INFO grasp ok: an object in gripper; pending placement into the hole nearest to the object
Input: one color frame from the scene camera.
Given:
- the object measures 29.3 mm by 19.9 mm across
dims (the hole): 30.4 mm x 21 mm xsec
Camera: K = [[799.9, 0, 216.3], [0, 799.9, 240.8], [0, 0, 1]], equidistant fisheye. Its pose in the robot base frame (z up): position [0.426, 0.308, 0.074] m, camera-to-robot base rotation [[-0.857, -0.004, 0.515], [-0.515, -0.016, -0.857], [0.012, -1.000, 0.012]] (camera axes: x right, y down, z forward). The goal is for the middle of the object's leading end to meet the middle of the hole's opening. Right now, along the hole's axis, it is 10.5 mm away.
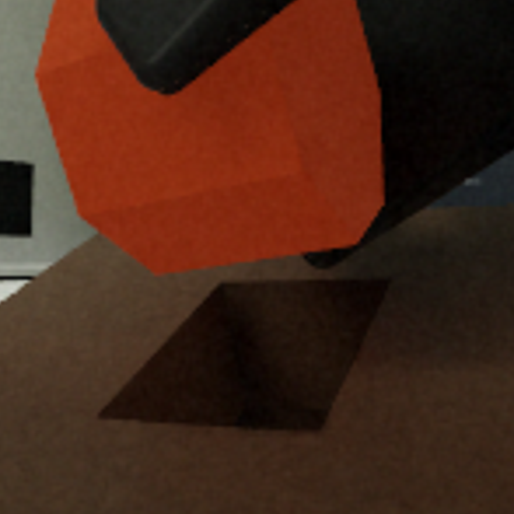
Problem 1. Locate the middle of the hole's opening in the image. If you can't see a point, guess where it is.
[260, 341]
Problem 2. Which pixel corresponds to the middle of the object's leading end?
[272, 238]
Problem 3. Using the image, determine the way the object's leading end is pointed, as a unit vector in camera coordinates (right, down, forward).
[0.27, 0.93, 0.24]
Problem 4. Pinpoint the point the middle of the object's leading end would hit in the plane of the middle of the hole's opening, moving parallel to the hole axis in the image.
[289, 337]
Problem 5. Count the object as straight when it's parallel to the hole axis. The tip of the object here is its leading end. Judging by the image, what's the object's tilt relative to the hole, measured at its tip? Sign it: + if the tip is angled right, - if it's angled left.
5°
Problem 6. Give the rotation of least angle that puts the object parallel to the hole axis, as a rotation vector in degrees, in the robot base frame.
[-1, -6, 3]
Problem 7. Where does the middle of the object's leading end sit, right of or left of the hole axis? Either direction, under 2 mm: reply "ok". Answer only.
right
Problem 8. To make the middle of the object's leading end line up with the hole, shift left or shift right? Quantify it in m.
0.0030 m left
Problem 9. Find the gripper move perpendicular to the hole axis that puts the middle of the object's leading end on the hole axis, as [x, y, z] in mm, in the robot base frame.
[2.7, 1.1, -0.5]
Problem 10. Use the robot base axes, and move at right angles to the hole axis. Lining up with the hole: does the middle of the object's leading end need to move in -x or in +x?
+x
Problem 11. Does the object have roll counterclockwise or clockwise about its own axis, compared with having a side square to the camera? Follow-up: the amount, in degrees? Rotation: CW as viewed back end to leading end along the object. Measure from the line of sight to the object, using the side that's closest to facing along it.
23° clockwise
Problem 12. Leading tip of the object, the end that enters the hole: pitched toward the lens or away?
Toward the lens
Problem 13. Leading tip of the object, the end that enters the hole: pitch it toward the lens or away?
Away
